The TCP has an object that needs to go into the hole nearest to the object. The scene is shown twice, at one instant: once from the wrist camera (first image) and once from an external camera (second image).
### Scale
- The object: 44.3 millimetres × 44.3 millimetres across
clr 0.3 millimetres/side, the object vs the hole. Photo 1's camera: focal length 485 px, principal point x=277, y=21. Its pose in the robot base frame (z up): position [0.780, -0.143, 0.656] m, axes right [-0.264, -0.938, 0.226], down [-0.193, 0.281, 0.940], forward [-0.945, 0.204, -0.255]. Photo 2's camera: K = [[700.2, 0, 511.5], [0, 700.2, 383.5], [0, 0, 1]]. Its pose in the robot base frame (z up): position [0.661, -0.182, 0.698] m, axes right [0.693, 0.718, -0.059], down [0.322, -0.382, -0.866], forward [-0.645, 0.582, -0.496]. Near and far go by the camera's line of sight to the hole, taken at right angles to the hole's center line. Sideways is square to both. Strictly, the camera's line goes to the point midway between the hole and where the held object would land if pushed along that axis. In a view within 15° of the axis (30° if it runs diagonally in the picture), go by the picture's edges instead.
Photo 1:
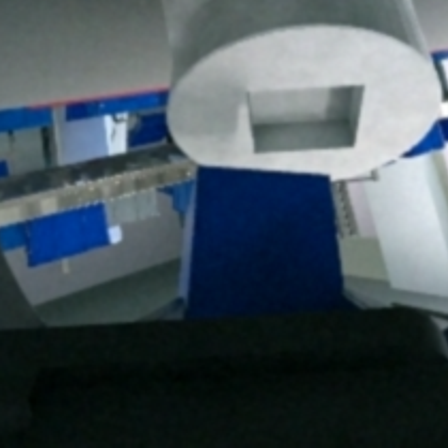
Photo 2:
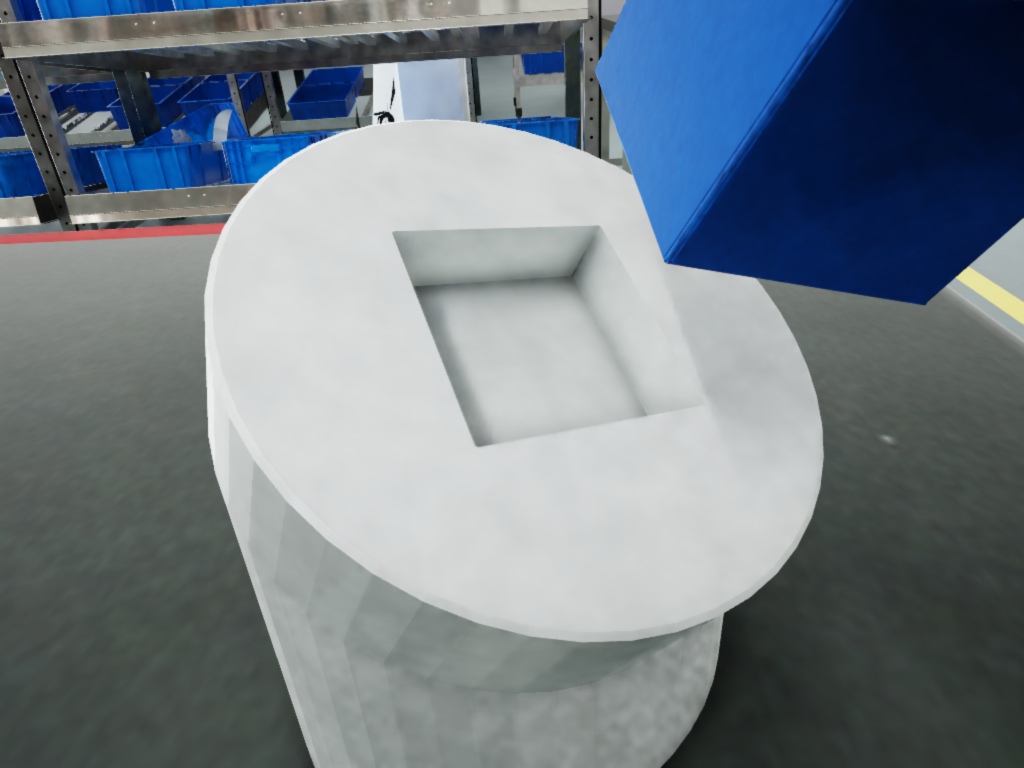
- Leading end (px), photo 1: x=253, y=199
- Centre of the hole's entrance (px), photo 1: x=304, y=121
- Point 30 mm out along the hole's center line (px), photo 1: x=312, y=191
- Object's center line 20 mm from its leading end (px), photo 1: x=253, y=258
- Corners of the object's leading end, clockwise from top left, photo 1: x=197, y=164, x=330, y=174, x=297, y=227, x=184, y=221
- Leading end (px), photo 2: x=751, y=182
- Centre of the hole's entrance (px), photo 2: x=548, y=318
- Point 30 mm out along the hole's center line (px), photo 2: x=621, y=184
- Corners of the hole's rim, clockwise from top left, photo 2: x=391, y=231, x=600, y=225, x=705, y=405, x=475, y=447
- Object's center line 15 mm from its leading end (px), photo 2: x=814, y=95
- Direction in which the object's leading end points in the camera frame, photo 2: [-0.32, 0.58, 0.75]
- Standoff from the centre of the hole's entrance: 33 mm
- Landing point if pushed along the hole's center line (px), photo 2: x=652, y=319
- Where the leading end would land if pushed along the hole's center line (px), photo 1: x=251, y=121
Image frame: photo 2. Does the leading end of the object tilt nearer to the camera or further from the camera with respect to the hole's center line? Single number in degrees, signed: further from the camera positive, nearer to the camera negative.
-1
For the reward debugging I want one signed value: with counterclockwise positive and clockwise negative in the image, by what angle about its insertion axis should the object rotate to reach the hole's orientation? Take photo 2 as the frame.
14°
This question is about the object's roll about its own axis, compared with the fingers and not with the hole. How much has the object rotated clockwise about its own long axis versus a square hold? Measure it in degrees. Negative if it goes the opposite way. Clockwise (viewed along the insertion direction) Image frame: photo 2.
12
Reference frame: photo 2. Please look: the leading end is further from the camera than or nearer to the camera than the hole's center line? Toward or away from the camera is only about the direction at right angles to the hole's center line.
Further
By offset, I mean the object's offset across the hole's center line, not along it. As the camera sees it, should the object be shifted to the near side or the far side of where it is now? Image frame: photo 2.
the near side
